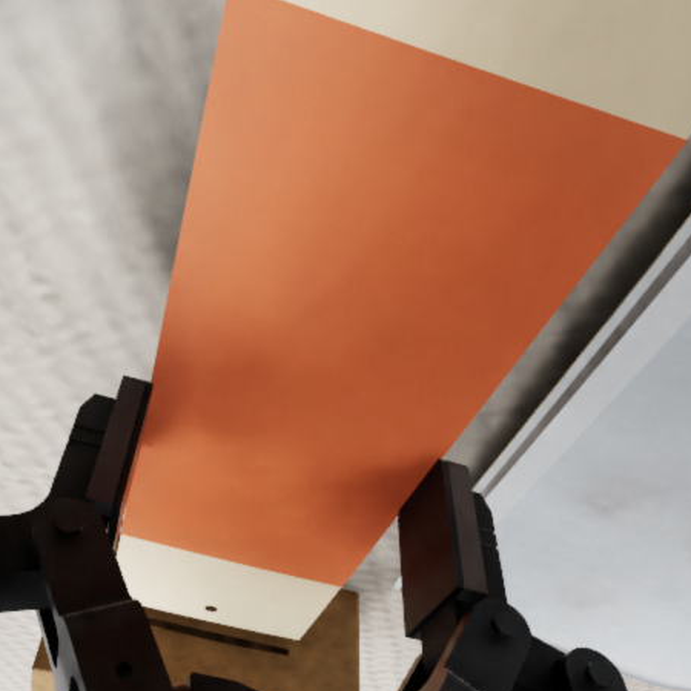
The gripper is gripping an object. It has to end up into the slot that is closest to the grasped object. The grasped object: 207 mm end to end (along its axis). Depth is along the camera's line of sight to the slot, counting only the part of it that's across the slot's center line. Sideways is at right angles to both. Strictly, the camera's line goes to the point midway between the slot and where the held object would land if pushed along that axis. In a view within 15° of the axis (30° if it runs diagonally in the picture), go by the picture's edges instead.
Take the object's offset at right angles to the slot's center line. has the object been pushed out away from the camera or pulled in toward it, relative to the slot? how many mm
pulled in toward the camera, 2.9 mm
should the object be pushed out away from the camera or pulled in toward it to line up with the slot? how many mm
pushed out away from the camera, 2.9 mm
